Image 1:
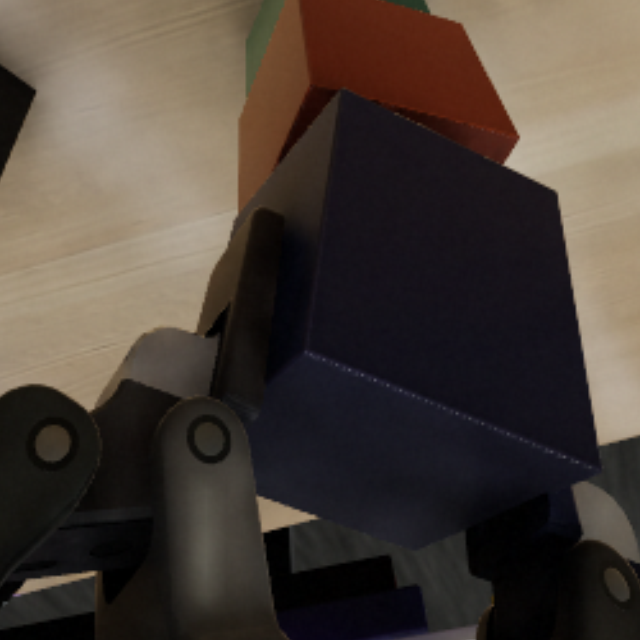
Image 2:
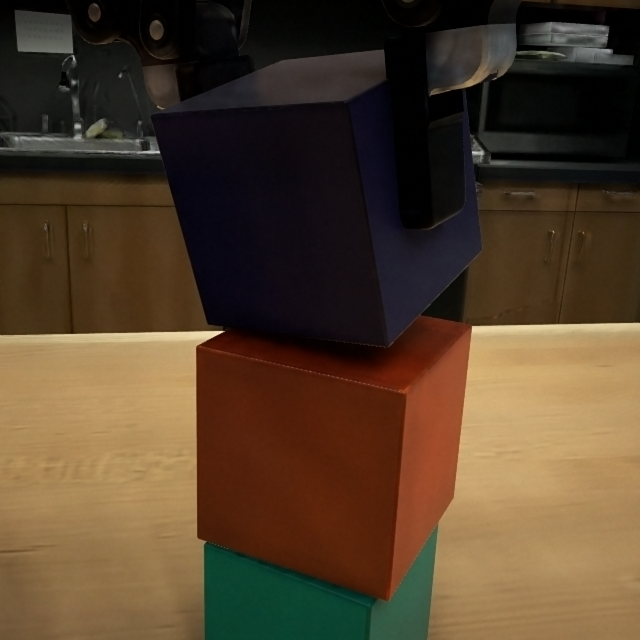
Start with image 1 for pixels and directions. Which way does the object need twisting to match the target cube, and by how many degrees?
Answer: Counterclockwise, 7.6°

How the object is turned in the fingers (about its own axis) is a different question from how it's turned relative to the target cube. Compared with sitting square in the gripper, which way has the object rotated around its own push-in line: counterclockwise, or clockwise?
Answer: It has rotated clockwise, by 1.5 degrees.

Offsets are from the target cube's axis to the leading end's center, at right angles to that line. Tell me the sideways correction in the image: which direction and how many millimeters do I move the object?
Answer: Left, 1.9 mm

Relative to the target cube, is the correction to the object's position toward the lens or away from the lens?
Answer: Away from the lens

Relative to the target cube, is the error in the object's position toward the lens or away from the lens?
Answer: Toward the lens

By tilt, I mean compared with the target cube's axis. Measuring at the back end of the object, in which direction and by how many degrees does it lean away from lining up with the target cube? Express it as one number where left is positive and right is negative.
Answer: +14.3°

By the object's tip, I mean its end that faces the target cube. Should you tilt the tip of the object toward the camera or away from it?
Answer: away
